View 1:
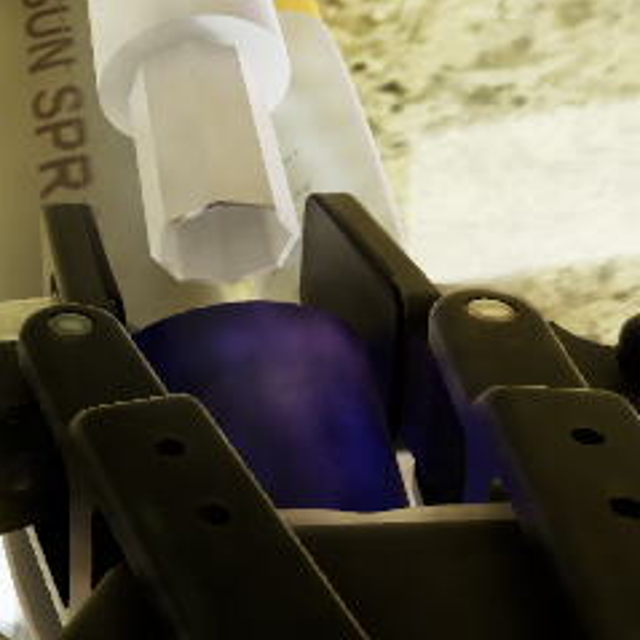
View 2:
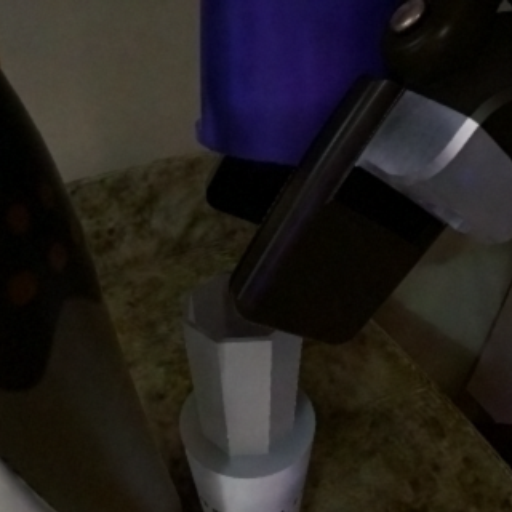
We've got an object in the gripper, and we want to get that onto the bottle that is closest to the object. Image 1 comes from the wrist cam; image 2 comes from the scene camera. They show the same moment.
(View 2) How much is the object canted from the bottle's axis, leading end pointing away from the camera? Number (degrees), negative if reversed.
1

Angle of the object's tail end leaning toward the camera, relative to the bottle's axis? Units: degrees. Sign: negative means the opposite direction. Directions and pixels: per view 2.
1

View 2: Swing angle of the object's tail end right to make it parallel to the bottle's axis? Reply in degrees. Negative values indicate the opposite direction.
-1

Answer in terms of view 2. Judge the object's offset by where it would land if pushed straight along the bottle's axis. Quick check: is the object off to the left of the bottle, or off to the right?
It's off to the right.

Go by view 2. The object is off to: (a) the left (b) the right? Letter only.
b

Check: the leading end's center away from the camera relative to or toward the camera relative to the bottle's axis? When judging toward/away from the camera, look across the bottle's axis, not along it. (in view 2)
Away

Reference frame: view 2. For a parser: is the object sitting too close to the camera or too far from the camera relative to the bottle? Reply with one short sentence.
It is too far from the camera.

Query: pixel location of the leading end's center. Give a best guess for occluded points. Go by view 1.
[231, 371]

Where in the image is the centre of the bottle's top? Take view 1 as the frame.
[224, 245]

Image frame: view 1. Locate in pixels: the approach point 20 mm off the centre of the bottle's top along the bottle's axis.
[246, 353]

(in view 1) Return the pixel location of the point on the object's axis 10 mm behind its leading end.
[245, 439]

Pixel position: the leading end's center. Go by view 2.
[302, 136]

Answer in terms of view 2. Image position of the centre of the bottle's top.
[241, 302]

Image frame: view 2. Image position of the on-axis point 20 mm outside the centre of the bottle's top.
[239, 203]

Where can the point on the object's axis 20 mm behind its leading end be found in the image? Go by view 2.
[310, 21]

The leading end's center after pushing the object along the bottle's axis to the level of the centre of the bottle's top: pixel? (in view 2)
[294, 278]

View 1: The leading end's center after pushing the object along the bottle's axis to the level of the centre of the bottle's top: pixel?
[199, 200]
